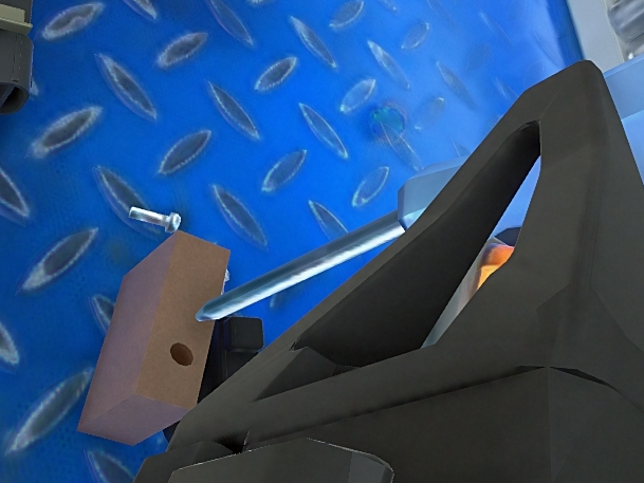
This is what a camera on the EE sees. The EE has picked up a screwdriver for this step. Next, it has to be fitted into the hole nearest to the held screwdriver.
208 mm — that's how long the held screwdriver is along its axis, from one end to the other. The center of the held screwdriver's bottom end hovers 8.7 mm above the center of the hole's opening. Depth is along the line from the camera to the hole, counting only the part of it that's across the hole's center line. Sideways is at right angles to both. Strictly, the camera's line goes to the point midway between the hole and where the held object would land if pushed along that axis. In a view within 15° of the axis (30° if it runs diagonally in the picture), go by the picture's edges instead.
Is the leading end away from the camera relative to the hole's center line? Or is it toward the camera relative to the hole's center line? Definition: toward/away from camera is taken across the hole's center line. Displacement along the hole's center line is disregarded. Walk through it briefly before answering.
Leading end at (198, 317), hole at (181, 354)
Gap along the axis ≈ 8.7 mm
Pushed straight in, it lands at (184, 327)
Its miss has a component of 16.7 px away from the camera
Scale that way ≈ 3.34 px/mm
Offset = 16.7 / 3.34 = 5.0 mm
So: Away

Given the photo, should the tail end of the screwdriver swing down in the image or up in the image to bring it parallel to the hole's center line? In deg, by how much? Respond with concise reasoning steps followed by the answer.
Leading end at (198, 317)
50 mm back along its center line: (302, 273)
If it were straight, that would be at (295, 249)
The difference has a component of 23.9 px down in the image
At about 4.25 px/mm, that's 23.9 / 4.25 = 5.6 mm
Its tail end leans asin(5.6 / 50) = 6° that way, so its leading end points up in the image
So: Up, 6°

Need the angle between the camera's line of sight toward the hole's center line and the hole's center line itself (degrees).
30°
